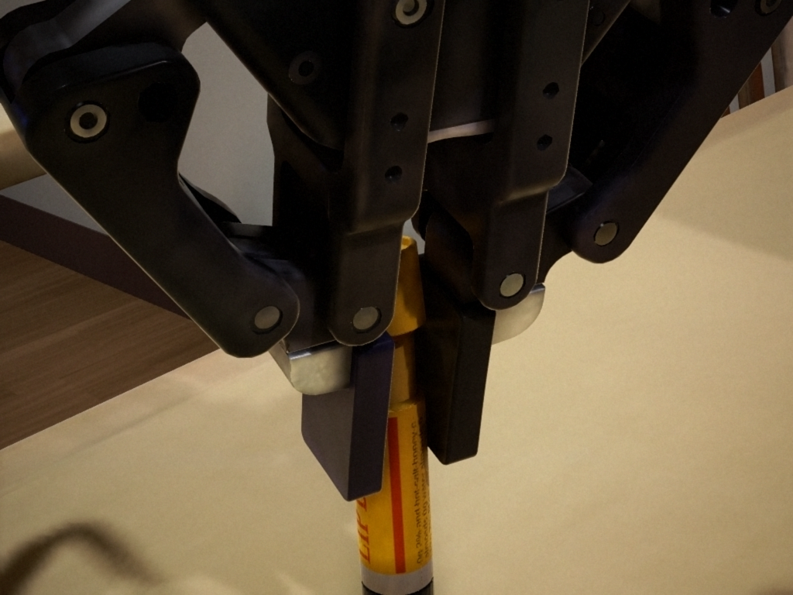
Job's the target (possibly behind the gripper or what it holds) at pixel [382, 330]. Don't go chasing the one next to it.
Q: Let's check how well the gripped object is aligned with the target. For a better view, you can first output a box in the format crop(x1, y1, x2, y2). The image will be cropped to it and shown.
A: crop(340, 270, 470, 400)
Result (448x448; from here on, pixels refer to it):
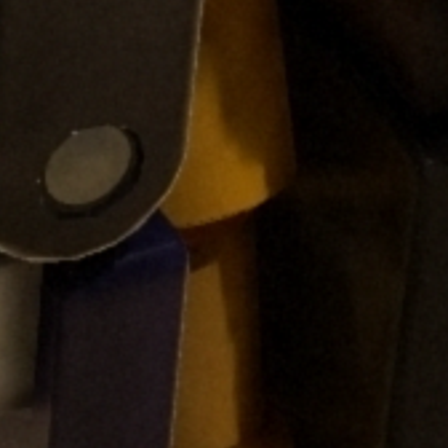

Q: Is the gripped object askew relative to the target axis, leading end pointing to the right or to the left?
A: right

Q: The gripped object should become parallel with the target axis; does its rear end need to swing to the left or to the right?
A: right

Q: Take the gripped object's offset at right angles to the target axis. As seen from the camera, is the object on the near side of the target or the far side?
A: near

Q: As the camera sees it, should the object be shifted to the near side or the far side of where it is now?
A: the far side

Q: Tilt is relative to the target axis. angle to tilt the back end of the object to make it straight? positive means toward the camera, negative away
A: +7.6°

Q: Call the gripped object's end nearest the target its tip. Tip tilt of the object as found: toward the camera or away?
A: As found, the tip is tilted 7.6° toward the camera.
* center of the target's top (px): (147, 206)
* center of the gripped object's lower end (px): (156, 190)
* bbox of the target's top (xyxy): [43, 161, 251, 253]
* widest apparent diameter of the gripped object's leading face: 284 px
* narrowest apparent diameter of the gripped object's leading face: 86 px
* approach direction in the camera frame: [0.05, 0.91, 0.41]
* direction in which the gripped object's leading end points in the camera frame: [0.12, 0.95, 0.28]
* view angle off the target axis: 64.7 degrees
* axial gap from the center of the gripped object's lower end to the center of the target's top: 2 mm
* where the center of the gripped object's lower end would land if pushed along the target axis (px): (158, 231)
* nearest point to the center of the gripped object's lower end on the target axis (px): (145, 166)
